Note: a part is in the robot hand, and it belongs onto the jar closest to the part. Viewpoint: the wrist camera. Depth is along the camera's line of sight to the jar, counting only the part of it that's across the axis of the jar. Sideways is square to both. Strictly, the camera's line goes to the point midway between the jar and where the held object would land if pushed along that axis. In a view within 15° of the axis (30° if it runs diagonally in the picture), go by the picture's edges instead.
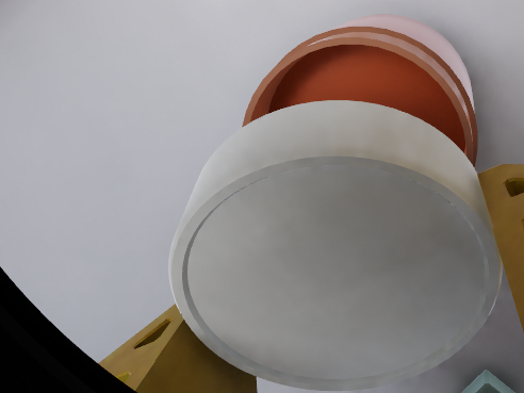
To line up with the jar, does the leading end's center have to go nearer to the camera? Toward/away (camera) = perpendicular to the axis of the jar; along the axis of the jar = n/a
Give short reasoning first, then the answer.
Leading end at (341, 226), jar at (354, 154)
Gap along the axis ≈ 13.2 mm
Pushed straight on, it lands at (353, 199)
Its miss has a component of 40.0 px further from the camera
Scale that way ≈ 4.55 px/mm
Offset = 40.0 / 4.55 = 8.8 mm
=> Yes
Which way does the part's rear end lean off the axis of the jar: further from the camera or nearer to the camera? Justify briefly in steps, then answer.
Leading end at (341, 226)
10 mm back along its center line: (339, 266)
If it were straight, that would be at (329, 251)
The difference has a component of 11.1 px further from the camera
At about 5.35 px/mm, that's 11.1 / 5.35 = 2.1 mm
Its rear end leans asin(2.1 / 10) = 12° that way, so its leading end points nearer to the camera
=> Further
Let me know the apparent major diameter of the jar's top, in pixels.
236
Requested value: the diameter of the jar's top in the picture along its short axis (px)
222
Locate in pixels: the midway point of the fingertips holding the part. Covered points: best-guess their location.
(351, 248)
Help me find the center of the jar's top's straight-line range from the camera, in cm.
12.0 cm
